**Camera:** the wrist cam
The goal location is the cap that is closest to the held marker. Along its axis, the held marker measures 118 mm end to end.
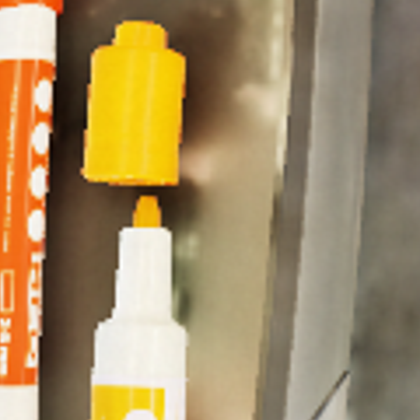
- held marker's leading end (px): (148, 198)
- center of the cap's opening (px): (130, 181)
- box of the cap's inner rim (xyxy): [93, 177, 166, 184]
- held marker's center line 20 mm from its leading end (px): (143, 302)
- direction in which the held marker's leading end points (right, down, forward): [0.04, -0.99, 0.12]
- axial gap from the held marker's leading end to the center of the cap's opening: 3.0 mm
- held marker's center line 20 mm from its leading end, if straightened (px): (140, 302)
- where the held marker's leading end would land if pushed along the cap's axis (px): (149, 182)

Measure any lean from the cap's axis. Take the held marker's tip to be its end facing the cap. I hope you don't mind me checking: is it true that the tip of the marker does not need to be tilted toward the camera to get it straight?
No

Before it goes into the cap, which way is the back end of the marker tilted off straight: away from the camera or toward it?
The back end is tilted 9° toward the camera.

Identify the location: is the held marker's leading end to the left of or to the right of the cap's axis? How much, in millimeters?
right, 3.7 mm

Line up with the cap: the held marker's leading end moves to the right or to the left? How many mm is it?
left, 3.7 mm
